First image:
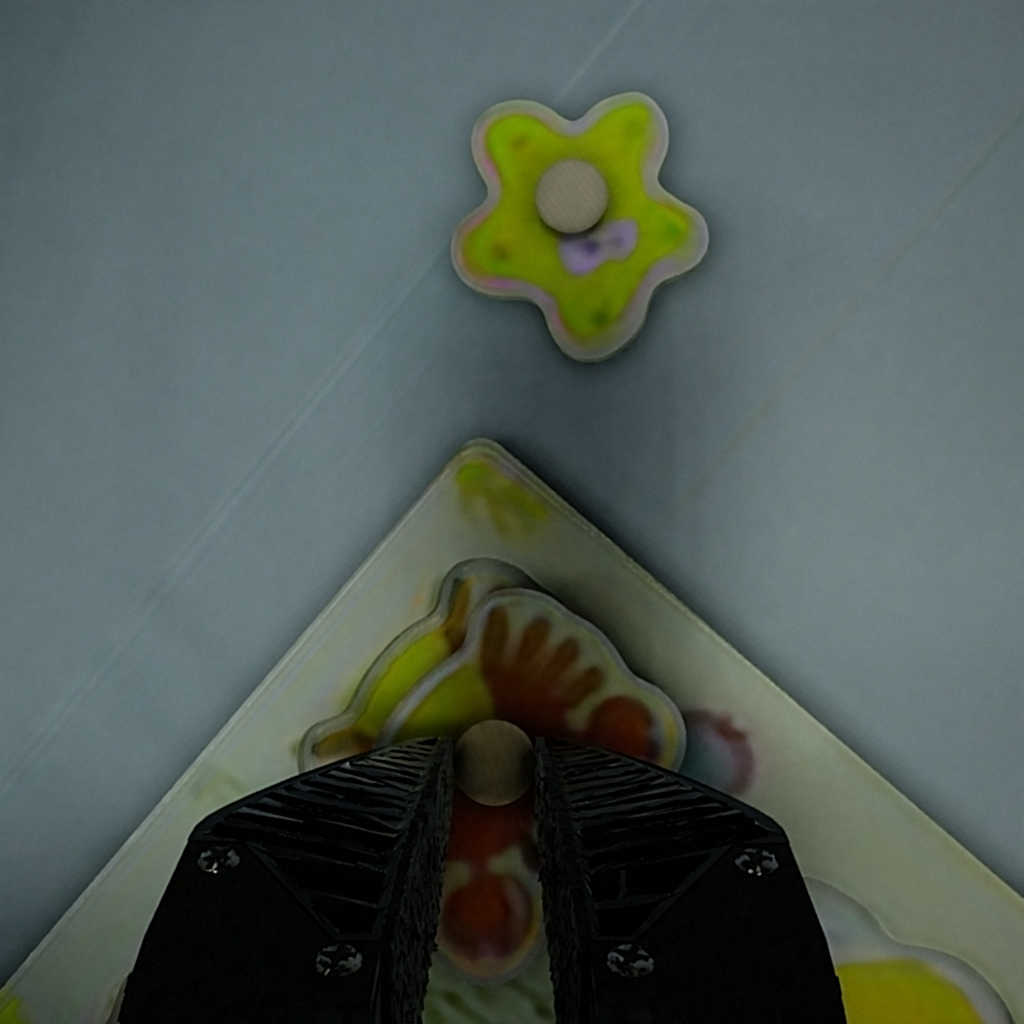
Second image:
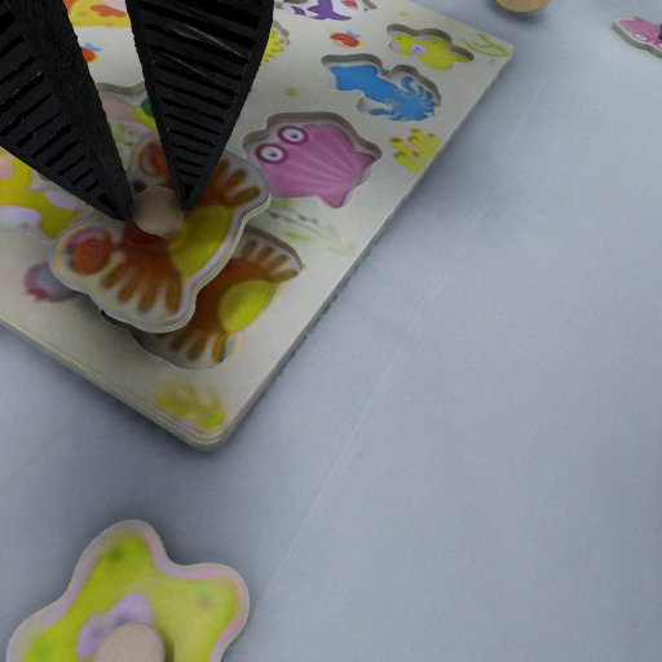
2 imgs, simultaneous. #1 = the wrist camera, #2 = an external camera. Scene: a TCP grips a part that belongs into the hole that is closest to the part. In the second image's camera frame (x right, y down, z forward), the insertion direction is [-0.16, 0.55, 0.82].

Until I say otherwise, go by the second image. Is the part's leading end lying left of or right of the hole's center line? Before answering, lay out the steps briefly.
Leading end at (165, 227), hole at (205, 279)
Gap along the axis ≈ 18.7 mm
Pushed straight in, it lands at (173, 270)
Its miss has a component of 31.4 px left
Scale that way ≈ 3.25 px/mm
Offset = 31.4 / 3.25 = 9.7 mm
So: left
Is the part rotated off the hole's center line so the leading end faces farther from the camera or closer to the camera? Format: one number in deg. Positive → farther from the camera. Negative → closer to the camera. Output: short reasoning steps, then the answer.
Leading end at (165, 227)
10 mm back along its center line: (155, 207)
If it were straight, that would be at (161, 200)
The difference has a component of 5.5 px closer to the camera
At about 2.58 px/mm, that's 5.5 / 2.58 = 2.1 mm
Its tail end leans asin(2.1 / 10) = 12° that way, so its leading end points farther from the camera
So: +12
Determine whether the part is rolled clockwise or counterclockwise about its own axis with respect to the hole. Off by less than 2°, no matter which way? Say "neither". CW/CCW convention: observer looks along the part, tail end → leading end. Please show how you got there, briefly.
Across its leading end, its midline runs from (101, 311) to (222, 154)
Matched to the hole, that would run from (94, 307) to (227, 157)
So it's rolled about 4° counterclockwise
So: counterclockwise
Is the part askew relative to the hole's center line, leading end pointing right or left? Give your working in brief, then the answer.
Leading end at (165, 227)
10 mm back along its center line: (155, 207)
If it were straight, that would be at (161, 200)
The difference has a component of 6.9 px left
At about 3.93 px/mm, that's 6.9 / 3.93 = 1.8 mm
Its tail end leans asin(1.8 / 10) = 10° that way, so its leading end points right
So: right
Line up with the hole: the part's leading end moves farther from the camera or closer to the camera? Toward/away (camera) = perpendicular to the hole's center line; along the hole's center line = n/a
closer
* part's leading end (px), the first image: (501, 780)
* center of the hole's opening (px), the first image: (465, 734)
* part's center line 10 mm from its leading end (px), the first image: (501, 777)
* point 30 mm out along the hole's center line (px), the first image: (428, 761)
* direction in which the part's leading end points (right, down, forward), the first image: [-0.01, 0.26, 0.96]
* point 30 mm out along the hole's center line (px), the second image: (199, 208)
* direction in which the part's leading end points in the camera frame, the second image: [-0.04, 0.33, 0.94]
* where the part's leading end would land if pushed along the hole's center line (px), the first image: (518, 761)
